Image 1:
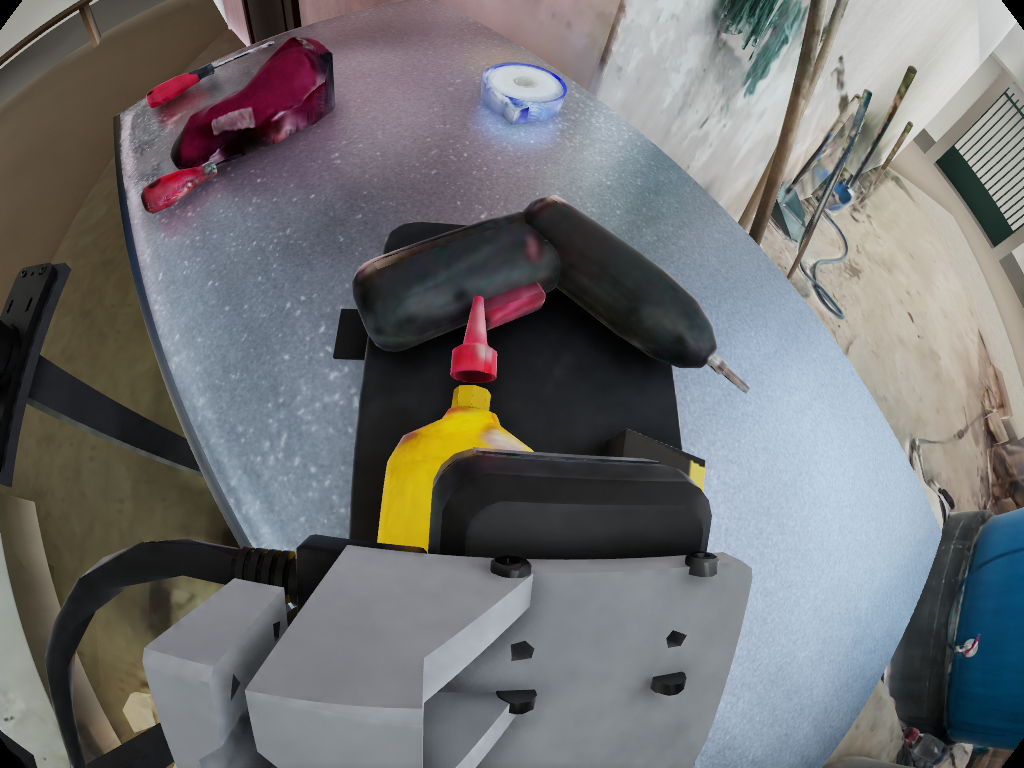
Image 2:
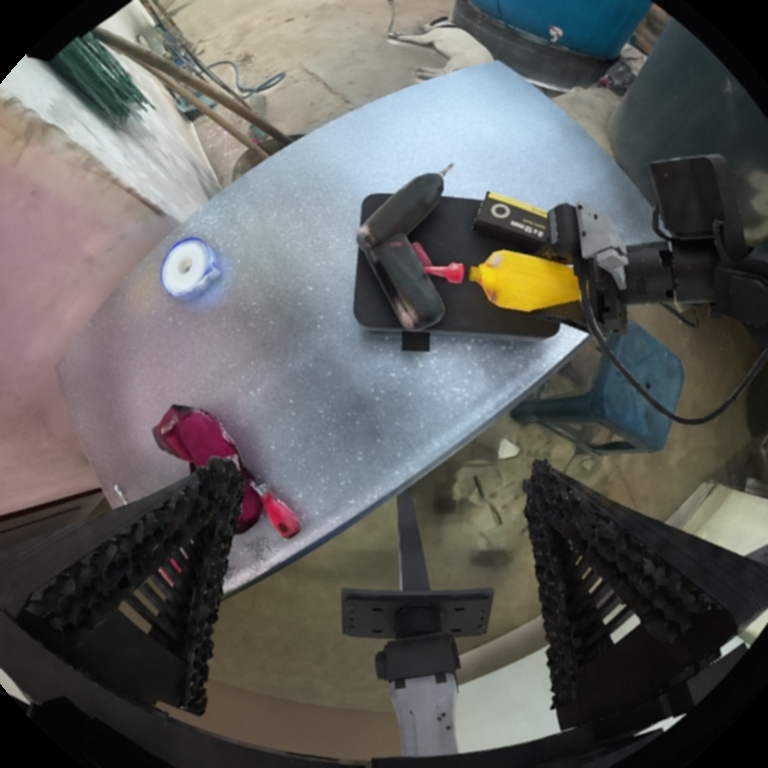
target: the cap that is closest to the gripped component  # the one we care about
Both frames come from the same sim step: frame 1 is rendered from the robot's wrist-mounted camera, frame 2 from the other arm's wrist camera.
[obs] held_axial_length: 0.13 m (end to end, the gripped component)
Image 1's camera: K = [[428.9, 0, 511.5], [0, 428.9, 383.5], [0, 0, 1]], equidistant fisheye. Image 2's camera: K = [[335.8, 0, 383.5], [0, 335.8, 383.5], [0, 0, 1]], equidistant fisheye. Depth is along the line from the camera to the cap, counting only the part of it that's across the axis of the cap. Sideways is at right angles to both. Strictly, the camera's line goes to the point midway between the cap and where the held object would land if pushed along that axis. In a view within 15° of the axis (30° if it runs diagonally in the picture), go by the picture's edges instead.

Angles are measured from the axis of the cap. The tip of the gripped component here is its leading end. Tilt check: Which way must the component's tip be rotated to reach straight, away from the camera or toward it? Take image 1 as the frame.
The tip must be rotated 7° toward the camera.
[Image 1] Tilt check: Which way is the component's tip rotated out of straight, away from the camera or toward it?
The tip is rotated 7° away from the camera.
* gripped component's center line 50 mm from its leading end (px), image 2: (516, 281)
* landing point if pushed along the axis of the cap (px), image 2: (462, 272)
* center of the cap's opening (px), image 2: (460, 273)
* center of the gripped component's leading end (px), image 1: (472, 392)
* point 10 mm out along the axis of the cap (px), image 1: (471, 398)
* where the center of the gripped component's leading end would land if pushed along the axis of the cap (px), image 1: (474, 372)
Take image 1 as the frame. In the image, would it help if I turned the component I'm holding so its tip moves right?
No
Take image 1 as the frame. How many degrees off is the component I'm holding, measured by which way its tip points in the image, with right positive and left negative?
3°
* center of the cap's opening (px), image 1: (473, 376)
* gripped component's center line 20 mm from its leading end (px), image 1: (466, 438)
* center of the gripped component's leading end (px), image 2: (470, 273)
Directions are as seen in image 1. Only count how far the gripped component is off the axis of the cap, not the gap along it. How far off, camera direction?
5.6 mm too close to the camera.
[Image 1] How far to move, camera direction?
5.6 mm away from the camera.
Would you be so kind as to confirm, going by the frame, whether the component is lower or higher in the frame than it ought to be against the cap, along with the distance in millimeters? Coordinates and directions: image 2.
Higher, 2.0 mm
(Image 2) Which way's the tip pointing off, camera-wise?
Away from the camera.
